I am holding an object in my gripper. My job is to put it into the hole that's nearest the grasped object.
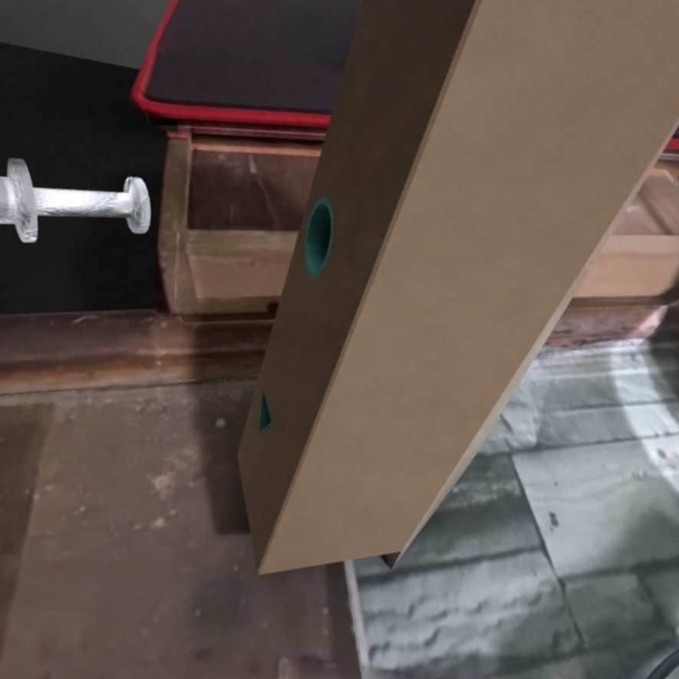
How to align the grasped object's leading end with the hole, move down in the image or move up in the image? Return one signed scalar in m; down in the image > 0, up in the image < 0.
0.0000
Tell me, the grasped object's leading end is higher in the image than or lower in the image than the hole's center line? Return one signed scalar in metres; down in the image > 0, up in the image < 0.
0.0000
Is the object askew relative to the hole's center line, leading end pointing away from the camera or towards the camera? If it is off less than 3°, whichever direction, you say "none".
Away
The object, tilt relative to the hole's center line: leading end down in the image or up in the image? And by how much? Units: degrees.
9° up
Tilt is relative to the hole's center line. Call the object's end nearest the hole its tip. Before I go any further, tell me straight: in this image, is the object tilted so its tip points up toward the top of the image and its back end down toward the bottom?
Yes
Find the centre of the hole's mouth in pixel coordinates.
(317, 237)
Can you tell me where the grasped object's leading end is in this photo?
(140, 205)
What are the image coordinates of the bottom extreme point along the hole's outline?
(312, 271)
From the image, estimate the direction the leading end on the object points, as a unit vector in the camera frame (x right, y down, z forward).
[0.72, -0.16, 0.67]
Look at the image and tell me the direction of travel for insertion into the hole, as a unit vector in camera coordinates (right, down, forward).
[0.87, 0.06, 0.49]
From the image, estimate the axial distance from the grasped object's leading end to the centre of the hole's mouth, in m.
0.0348
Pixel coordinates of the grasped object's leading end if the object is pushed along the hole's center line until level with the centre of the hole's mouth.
(317, 238)
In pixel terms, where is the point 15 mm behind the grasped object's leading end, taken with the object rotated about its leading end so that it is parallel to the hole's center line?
(42, 187)
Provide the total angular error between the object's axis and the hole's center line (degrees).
18
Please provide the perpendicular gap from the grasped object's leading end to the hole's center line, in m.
0.0001
